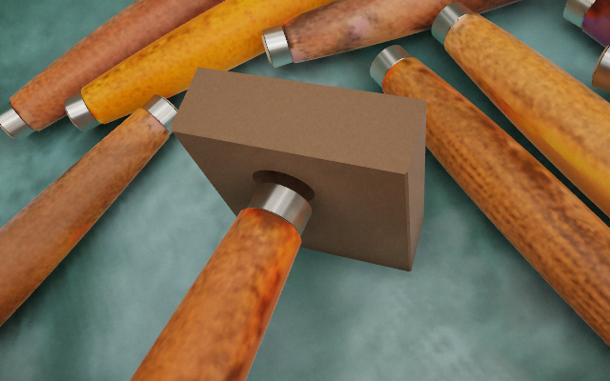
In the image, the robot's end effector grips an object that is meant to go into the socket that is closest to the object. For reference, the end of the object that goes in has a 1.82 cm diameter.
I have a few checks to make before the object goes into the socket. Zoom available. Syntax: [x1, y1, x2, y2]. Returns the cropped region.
[50, 51, 380, 381]
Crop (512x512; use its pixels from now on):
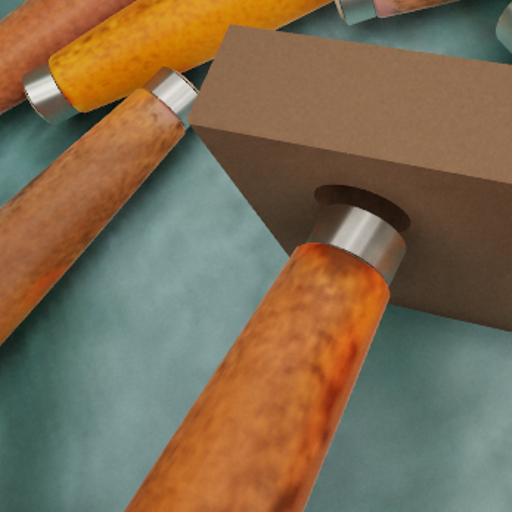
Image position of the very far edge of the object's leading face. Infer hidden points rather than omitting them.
(361, 241)
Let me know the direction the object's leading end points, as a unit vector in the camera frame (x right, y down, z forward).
[0.41, -0.80, 0.43]
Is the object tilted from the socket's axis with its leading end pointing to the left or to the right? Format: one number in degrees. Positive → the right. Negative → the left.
8
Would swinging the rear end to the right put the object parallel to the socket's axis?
yes
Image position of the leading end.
(368, 224)
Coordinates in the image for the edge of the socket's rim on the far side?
(356, 226)
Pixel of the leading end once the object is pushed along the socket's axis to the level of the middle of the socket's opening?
(372, 211)
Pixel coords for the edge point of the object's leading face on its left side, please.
(327, 204)
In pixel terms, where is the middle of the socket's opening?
(362, 209)
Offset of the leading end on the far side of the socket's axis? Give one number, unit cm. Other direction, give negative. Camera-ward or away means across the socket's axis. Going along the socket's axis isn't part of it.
-0.06
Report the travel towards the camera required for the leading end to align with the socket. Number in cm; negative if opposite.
-0.06
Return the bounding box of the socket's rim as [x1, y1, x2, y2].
[314, 184, 410, 232]
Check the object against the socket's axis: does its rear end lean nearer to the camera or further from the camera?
nearer
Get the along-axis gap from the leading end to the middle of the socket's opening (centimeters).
0.28 cm
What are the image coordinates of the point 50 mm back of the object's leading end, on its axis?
(239, 469)
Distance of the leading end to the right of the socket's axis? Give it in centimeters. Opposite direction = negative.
0.20
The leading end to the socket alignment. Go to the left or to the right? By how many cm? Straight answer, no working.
left, 0.20 cm
